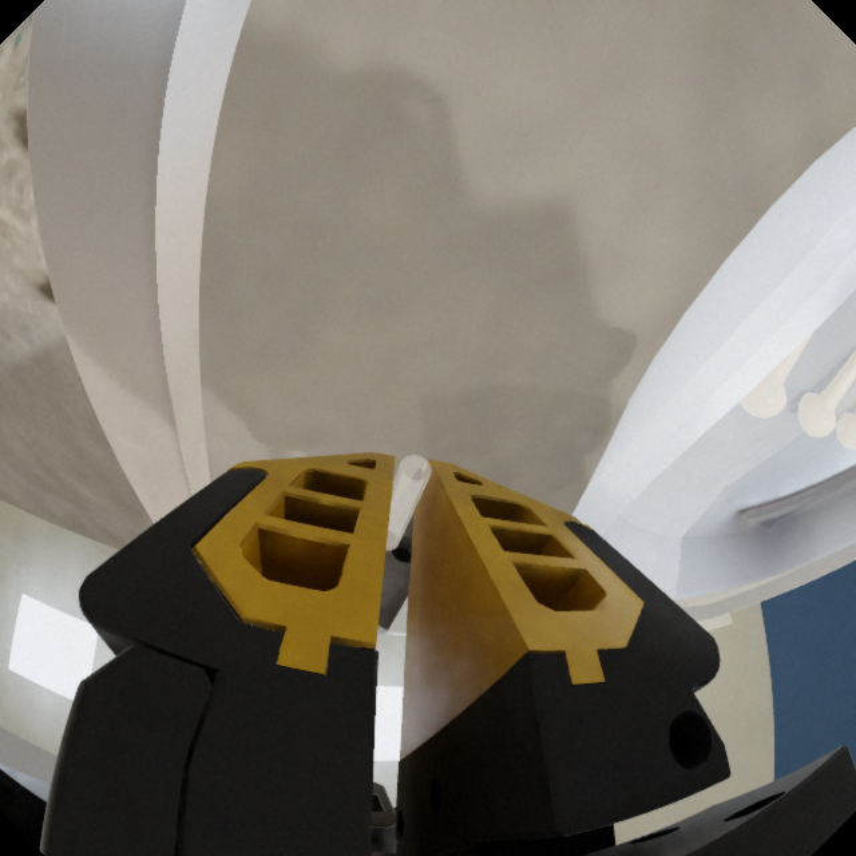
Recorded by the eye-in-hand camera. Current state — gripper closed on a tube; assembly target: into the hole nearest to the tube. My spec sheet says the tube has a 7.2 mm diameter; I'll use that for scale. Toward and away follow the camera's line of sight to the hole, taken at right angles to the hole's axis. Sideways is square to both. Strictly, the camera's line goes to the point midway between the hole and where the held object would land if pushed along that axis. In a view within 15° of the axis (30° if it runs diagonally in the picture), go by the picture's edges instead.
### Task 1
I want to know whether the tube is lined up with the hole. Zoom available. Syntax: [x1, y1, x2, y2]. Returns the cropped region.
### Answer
[320, 480, 460, 620]
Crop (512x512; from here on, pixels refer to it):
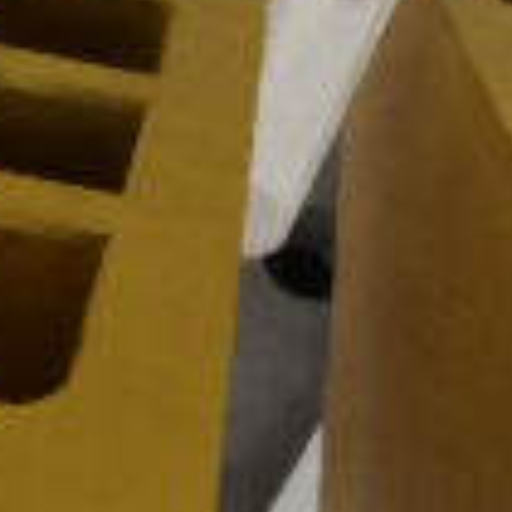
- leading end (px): (247, 215)
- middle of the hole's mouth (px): (312, 251)
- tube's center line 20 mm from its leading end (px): (287, 113)
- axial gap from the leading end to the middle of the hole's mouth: 4.0 mm
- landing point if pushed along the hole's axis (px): (242, 230)
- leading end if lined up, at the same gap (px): (319, 237)
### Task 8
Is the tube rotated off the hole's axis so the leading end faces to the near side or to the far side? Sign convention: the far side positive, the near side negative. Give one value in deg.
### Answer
-3
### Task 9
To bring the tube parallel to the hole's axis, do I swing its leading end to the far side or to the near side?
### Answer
far side
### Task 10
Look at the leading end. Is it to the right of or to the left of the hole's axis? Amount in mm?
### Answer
6.0 mm left
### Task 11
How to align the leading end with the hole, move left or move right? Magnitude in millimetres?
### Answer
6.0 mm right
